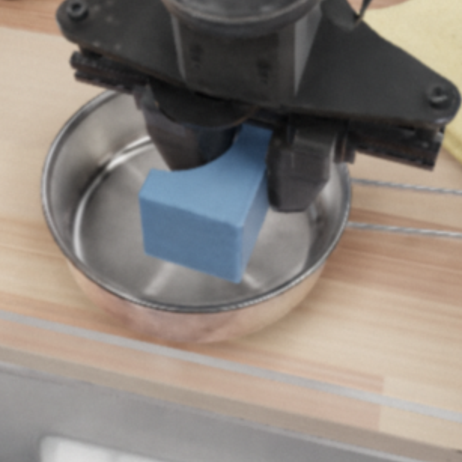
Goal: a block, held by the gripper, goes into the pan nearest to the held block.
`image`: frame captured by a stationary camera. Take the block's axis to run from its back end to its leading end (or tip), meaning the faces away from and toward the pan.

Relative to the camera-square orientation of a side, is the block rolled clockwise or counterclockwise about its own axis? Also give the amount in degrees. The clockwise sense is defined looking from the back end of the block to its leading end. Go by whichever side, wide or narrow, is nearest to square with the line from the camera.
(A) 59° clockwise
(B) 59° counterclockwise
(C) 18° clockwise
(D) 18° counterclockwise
C

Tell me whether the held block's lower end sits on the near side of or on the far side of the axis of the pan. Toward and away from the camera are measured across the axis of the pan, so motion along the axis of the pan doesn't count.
near side

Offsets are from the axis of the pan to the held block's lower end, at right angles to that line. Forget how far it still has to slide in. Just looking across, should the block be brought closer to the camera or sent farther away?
farther away

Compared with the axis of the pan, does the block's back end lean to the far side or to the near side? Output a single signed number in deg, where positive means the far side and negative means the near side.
-2

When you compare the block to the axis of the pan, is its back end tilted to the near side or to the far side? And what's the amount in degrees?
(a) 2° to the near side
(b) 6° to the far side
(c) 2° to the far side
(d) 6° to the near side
a

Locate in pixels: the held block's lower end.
(224, 189)

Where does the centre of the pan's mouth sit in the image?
(194, 176)

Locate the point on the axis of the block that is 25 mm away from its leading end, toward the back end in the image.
(226, 138)

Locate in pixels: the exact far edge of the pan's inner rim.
(197, 72)

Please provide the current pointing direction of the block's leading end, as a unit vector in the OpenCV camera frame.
[0.04, 0.63, 0.78]

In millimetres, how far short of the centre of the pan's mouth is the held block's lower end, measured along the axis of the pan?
4.1 mm

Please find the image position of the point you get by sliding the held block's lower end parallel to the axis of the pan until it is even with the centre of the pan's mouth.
(224, 197)

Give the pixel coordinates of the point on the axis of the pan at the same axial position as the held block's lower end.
(194, 168)
